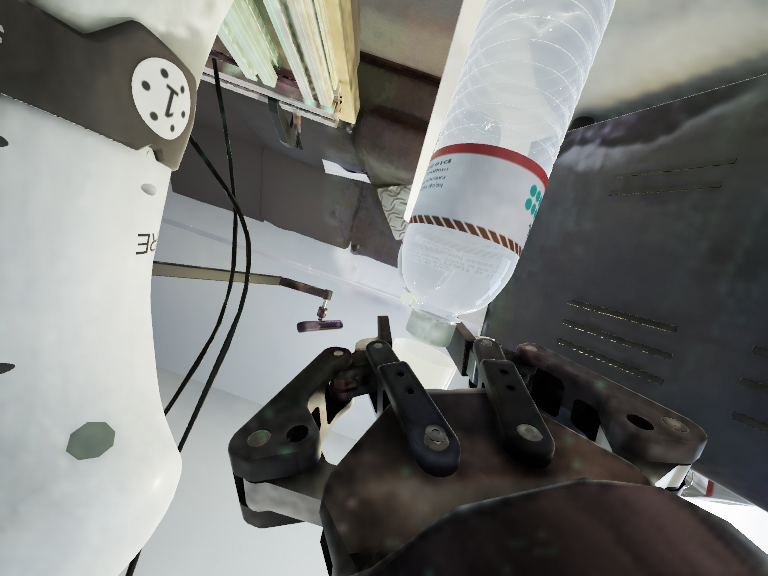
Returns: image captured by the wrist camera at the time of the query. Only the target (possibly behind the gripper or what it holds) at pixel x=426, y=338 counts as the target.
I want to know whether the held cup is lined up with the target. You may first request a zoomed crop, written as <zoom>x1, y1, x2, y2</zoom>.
<zoom>390, 300, 490, 400</zoom>
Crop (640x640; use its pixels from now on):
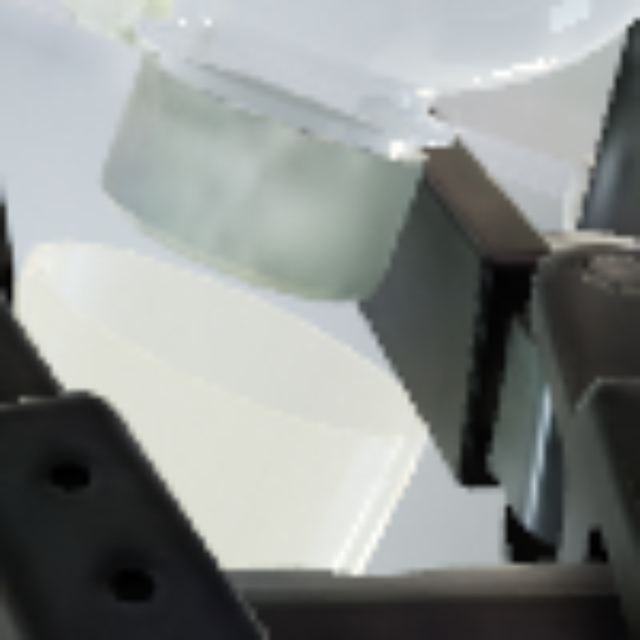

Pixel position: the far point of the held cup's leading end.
(239, 288)

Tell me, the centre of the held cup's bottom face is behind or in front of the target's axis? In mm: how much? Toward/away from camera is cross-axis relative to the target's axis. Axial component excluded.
Hard to tell from this view: probably between 8.0 mm in front and 4.0 mm behind. A closer look or another angle would help.

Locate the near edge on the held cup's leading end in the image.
(207, 386)

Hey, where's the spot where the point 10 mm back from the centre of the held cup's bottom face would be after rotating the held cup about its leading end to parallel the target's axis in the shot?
(189, 429)

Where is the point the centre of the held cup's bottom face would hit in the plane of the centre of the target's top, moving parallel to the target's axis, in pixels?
(253, 254)

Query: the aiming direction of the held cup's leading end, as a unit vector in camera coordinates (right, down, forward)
[0.35, -0.93, -0.07]

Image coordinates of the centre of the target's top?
(232, 245)

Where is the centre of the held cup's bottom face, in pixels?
(225, 331)

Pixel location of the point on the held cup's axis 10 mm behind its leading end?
(186, 429)

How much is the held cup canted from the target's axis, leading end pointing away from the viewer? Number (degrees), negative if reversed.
+1

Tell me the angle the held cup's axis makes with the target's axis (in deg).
2 degrees
